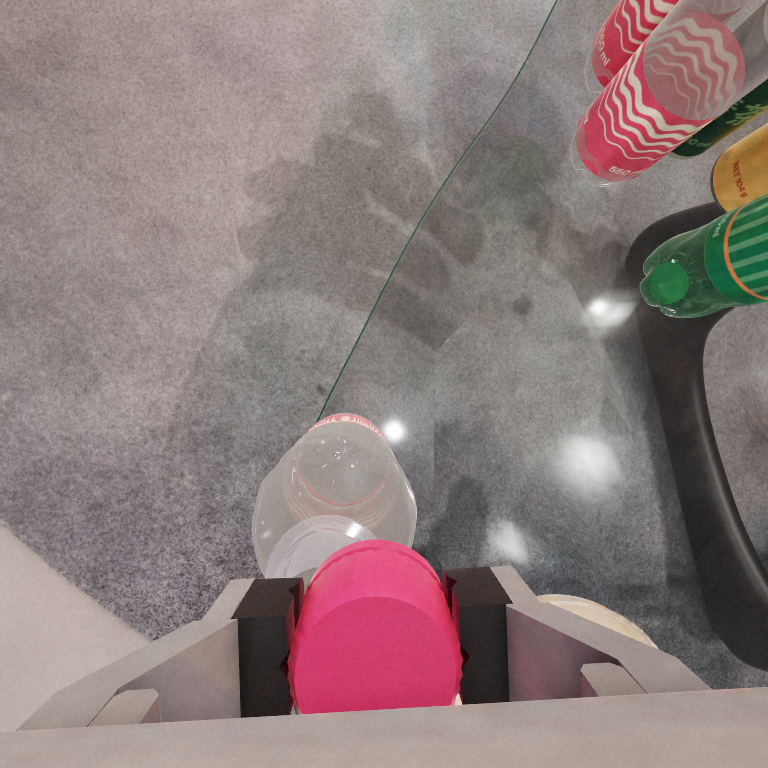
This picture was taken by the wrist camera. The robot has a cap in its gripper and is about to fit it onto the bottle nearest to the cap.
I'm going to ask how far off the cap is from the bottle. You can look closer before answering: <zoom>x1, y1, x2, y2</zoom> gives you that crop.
<zoom>170, 398, 540, 768</zoom>
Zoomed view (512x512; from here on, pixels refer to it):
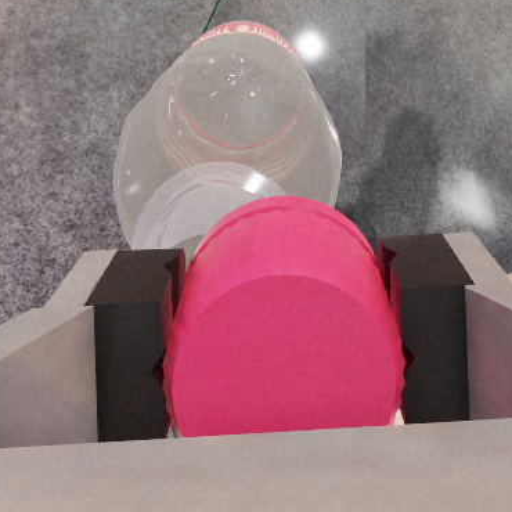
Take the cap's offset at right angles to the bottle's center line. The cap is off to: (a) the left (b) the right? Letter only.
b
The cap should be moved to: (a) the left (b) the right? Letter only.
a
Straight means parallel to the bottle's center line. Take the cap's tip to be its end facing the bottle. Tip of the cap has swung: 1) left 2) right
2
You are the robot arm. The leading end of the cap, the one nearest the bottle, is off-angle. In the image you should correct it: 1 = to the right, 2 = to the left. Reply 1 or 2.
2
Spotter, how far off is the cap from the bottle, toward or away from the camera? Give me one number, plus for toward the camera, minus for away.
+3.2 mm
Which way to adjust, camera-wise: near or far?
Far.
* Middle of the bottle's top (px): (211, 299)
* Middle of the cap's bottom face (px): (283, 295)
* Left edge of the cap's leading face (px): (183, 294)
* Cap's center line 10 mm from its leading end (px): (284, 336)
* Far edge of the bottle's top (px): (208, 379)
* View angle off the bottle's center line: 30°
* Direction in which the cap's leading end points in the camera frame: [-0.03, 0.00, 1.00]
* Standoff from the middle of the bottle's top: 4.6 mm
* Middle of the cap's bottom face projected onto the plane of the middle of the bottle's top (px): (282, 279)
